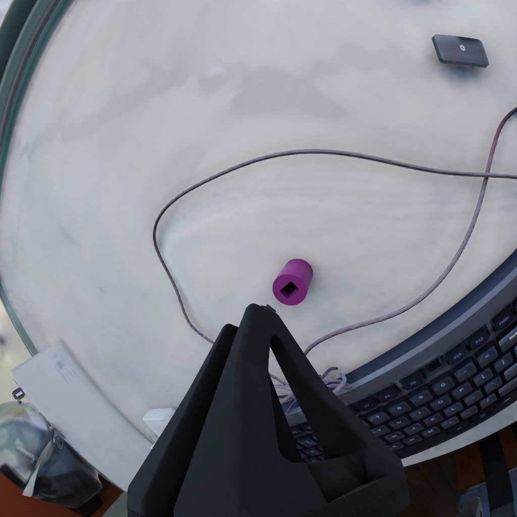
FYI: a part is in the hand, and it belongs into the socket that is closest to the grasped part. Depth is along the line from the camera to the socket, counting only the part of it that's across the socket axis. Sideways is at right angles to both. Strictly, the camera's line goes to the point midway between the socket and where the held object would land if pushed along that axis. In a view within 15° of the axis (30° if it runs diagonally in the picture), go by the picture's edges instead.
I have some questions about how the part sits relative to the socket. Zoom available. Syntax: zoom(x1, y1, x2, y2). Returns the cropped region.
zoom(210, 240, 310, 340)
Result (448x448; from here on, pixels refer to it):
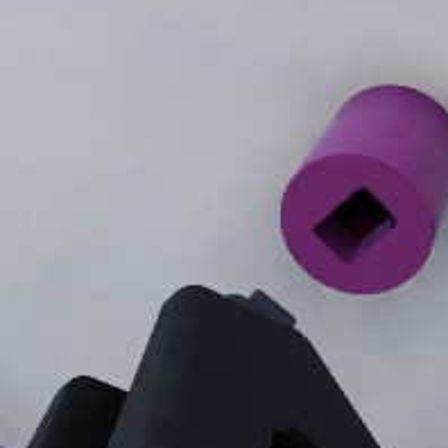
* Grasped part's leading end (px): (254, 330)
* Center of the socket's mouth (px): (354, 226)
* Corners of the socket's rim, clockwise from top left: (310, 230), (363, 184), (400, 222), (346, 266)
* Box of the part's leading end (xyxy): [210, 286, 299, 371]
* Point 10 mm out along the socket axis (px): (336, 262)
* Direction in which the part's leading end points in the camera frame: [0.33, -0.30, 0.89]
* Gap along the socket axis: 32.6 mm
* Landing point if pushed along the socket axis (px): (332, 199)
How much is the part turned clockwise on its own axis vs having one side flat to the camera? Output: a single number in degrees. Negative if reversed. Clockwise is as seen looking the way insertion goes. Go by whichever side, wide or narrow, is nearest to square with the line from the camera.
+9
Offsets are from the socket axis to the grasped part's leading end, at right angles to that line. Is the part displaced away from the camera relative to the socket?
No
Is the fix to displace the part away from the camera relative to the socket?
Yes
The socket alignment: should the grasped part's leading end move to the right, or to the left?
Right
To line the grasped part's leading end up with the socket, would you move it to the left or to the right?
Right
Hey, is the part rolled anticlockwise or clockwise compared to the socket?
Anticlockwise
